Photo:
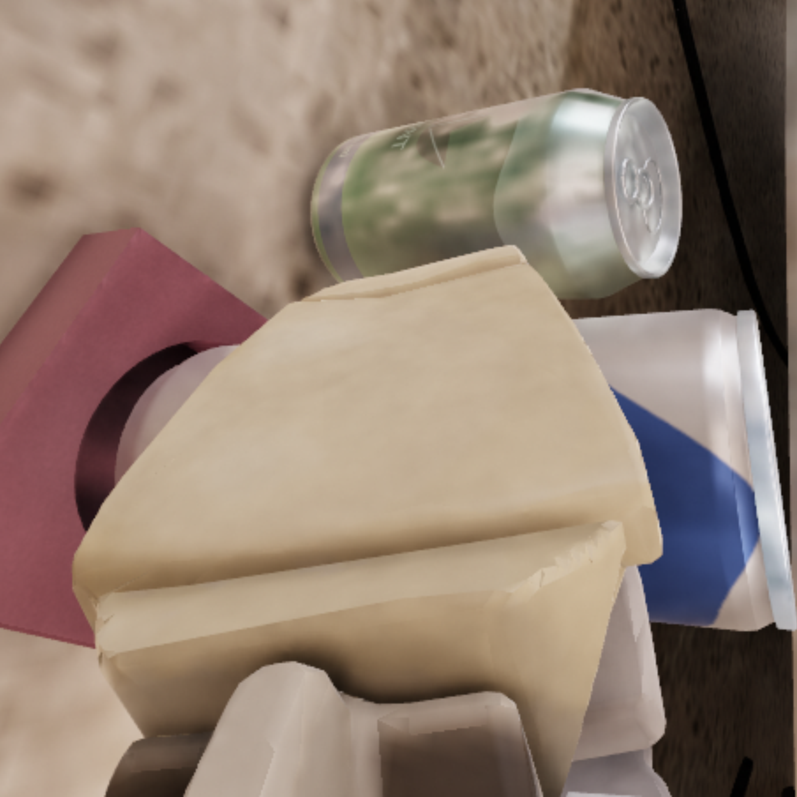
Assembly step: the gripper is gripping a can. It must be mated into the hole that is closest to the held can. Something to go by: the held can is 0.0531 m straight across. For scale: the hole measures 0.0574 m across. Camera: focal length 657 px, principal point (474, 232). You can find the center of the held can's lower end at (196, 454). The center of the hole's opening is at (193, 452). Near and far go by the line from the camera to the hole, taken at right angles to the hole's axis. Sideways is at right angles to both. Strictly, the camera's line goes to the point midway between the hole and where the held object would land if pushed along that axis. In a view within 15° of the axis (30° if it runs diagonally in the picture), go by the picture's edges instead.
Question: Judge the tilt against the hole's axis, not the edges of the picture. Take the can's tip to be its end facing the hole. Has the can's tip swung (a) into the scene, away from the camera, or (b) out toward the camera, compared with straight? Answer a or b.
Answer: b
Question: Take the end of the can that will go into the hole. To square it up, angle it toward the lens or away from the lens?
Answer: Away from the lens
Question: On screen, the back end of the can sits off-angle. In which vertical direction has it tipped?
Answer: Up
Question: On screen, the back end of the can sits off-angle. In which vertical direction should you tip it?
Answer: Down
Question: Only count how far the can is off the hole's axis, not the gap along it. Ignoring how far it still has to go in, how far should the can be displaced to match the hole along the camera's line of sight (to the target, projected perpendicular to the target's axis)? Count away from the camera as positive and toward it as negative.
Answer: +2.4 mm
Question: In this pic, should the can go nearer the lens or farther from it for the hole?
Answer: Farther
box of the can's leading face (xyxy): [112, 359, 261, 559]
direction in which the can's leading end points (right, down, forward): [-0.91, 0.13, 0.38]
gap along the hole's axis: 5.4 mm
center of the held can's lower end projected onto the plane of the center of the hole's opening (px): (185, 451)
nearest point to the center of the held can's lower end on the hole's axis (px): (205, 455)
